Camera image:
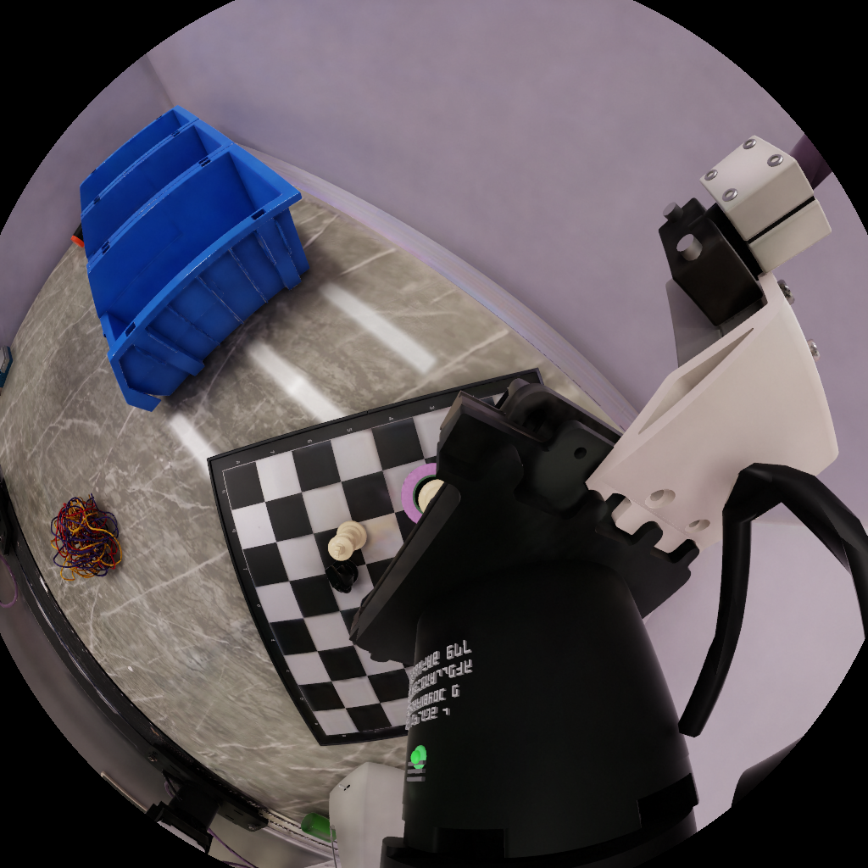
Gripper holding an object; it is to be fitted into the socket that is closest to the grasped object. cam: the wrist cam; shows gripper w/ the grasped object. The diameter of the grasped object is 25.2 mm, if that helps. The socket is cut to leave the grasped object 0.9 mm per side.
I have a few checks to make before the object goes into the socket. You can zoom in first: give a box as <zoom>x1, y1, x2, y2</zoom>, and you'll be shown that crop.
<zoom>390, 450, 490, 550</zoom>
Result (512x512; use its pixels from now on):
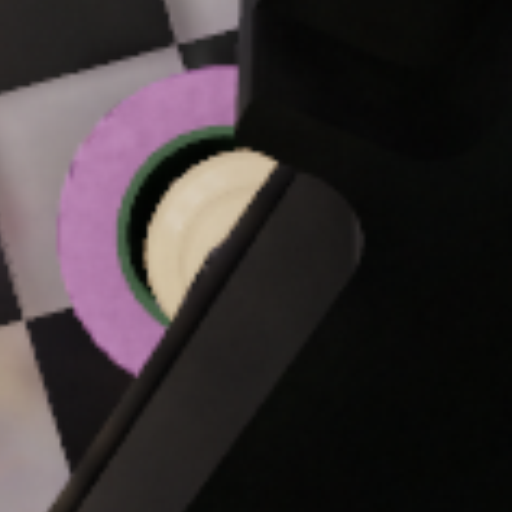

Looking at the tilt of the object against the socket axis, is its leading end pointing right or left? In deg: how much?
Hard to tell from this view: somewhere between 15.0° left and 34.0° right. I'd look again from closer, or from another side.

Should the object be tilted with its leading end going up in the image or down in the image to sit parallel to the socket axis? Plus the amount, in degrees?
Can't tell exactly from this view: probably between 30.0° up and 19.0° down. A closer look or another angle would help.

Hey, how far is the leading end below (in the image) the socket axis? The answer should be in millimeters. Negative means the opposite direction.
0.2

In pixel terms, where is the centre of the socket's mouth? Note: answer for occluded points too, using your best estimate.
x=227, y=235

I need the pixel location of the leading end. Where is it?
x=245, y=247

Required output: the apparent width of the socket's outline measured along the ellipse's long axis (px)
200 px

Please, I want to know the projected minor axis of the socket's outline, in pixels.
197 px

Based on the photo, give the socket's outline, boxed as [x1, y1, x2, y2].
[127, 135, 326, 334]

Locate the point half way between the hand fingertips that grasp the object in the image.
x=339, y=225

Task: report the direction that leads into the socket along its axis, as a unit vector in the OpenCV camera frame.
[-0.09, 0.13, 0.99]

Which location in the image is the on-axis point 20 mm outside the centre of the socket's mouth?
x=242, y=245

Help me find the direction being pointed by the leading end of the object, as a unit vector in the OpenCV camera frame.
[-0.17, -0.04, 0.98]

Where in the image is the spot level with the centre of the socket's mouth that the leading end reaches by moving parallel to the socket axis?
x=229, y=237

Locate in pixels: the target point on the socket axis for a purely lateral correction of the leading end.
x=243, y=245
